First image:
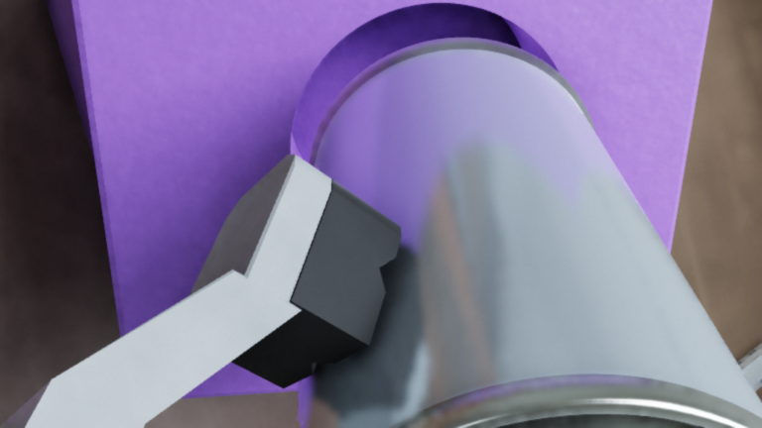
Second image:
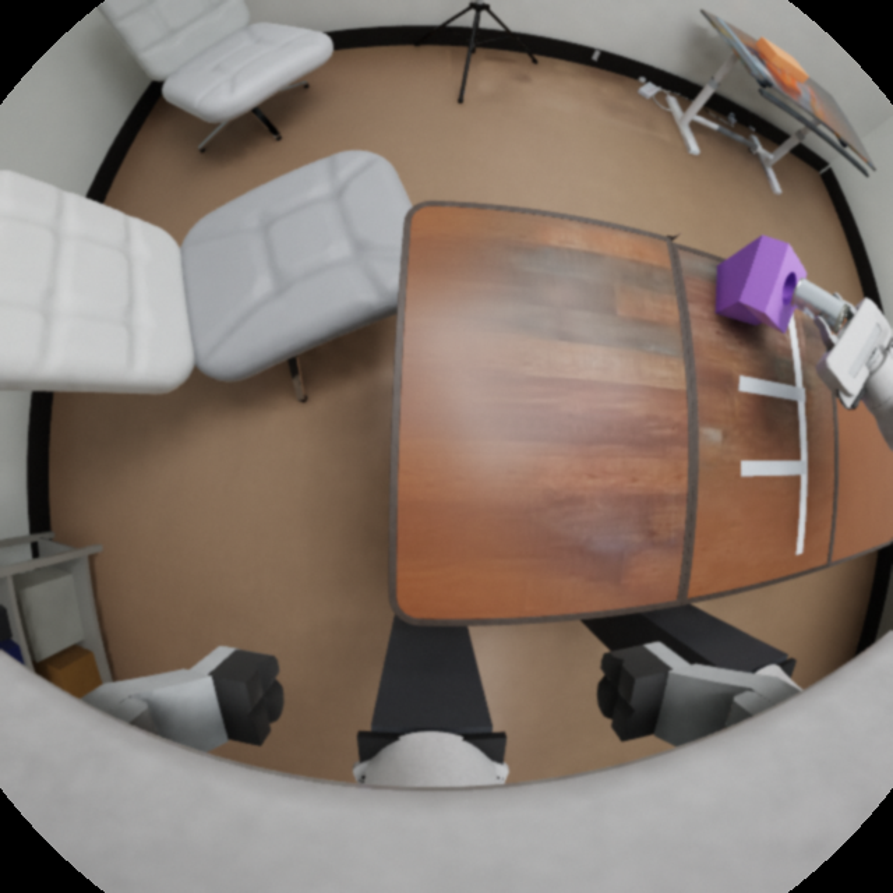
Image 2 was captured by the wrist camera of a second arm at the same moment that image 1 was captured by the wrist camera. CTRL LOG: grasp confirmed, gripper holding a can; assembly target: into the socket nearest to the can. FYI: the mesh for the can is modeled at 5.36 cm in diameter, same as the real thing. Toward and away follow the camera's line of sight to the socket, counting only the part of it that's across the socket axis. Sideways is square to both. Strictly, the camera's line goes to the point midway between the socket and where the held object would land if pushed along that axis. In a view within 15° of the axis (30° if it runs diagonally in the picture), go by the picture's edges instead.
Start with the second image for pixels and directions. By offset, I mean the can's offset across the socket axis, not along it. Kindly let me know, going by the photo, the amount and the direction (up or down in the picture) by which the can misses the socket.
Up, 0.7 mm

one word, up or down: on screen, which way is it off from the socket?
up

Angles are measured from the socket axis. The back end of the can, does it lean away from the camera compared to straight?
Yes

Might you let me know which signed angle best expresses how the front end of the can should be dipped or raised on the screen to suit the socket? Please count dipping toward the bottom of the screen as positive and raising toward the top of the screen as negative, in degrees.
+6°
